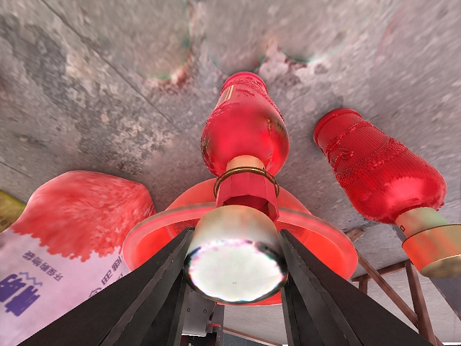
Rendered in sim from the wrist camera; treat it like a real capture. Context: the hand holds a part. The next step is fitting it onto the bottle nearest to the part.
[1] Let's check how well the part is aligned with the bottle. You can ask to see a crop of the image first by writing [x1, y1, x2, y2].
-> [180, 170, 330, 320]
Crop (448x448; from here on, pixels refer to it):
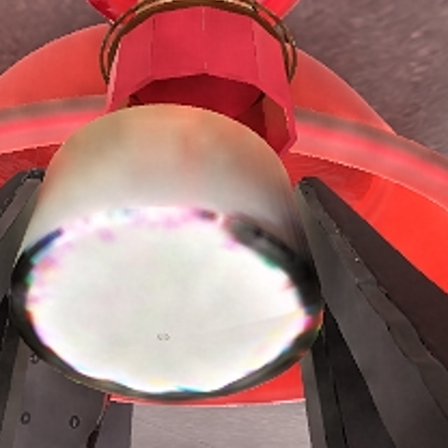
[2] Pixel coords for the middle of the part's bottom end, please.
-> x=166, y=200
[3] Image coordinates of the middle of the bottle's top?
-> x=198, y=135
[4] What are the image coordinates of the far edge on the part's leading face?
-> x=167, y=280
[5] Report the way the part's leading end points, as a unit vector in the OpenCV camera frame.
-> [0.05, -0.46, 0.89]
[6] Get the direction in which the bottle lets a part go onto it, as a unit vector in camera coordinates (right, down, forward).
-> [0.05, -0.64, 0.76]
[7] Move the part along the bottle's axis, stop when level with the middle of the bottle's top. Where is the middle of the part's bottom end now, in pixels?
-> x=168, y=133
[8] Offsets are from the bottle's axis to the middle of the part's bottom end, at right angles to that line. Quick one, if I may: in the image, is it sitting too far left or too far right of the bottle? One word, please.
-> left
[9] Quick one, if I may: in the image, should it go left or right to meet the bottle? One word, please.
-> right
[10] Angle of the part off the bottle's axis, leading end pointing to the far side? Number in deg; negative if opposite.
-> 13
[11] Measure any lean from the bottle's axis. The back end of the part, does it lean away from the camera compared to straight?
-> No
